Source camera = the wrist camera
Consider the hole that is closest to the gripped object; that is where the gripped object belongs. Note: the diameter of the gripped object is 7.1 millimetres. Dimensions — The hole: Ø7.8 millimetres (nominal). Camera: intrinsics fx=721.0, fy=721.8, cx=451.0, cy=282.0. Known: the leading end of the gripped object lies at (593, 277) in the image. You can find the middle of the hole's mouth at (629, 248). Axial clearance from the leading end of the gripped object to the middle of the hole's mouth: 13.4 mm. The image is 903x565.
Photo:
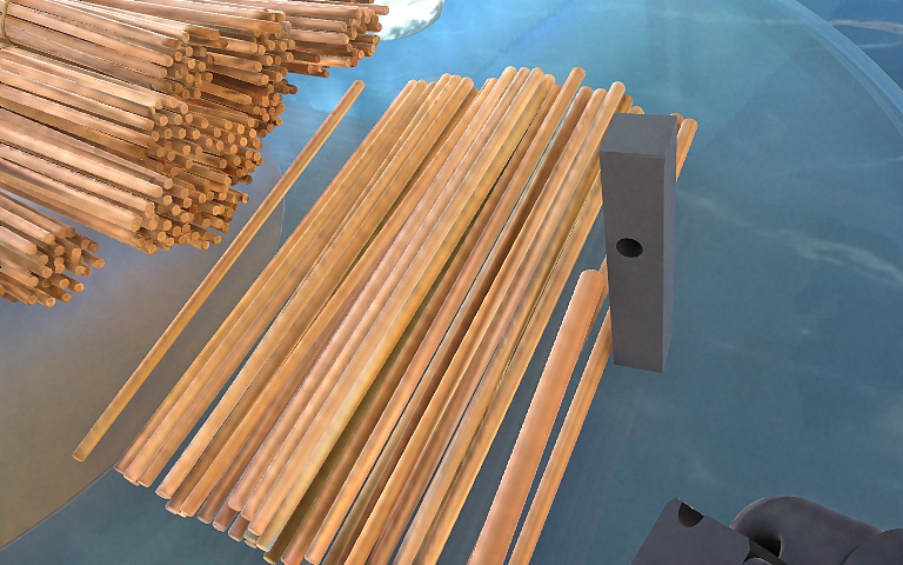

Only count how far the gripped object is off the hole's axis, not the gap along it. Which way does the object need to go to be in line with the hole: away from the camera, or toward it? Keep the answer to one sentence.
It needs to go toward the camera.
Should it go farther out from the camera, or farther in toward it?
Farther in toward the camera, 2 mm.
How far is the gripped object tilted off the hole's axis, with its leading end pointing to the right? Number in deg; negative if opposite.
0.7
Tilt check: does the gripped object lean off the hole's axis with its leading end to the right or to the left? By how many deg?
right, 0.7°
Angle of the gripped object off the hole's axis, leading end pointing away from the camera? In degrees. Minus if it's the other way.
0.3
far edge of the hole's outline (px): (626, 256)
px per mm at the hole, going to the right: 3.5
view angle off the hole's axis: 45.9°
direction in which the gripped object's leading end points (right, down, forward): [0.38, -0.71, 0.59]
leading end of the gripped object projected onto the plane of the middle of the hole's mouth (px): (604, 245)
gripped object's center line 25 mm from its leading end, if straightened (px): (569, 344)
